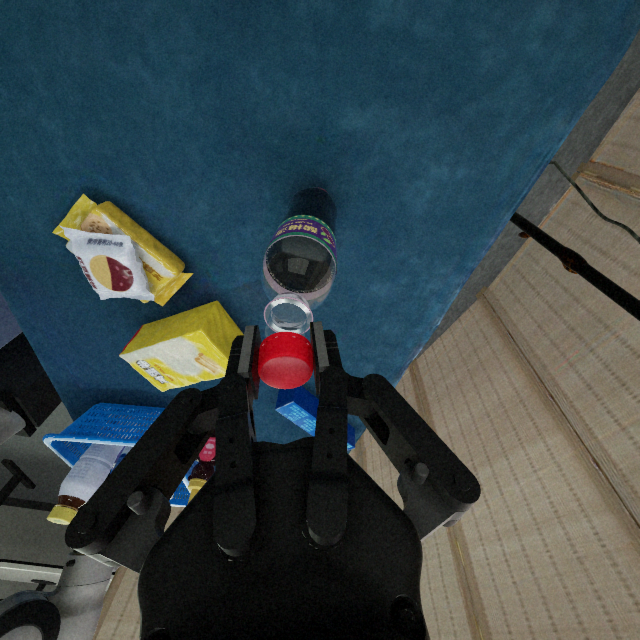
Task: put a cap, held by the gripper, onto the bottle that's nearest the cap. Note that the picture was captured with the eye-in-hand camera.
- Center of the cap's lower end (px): (286, 351)
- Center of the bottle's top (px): (284, 334)
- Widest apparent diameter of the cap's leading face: 53 px
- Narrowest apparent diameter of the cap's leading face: 37 px
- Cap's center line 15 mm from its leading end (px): (285, 370)
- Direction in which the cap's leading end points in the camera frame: [-0.08, -0.63, 0.77]
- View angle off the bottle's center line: 43°
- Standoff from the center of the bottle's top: 14 mm
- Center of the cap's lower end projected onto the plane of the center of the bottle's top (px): (289, 334)

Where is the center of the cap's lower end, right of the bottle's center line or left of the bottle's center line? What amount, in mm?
Right, 3 mm

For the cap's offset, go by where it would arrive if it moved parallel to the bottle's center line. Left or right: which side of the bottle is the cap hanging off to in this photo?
right
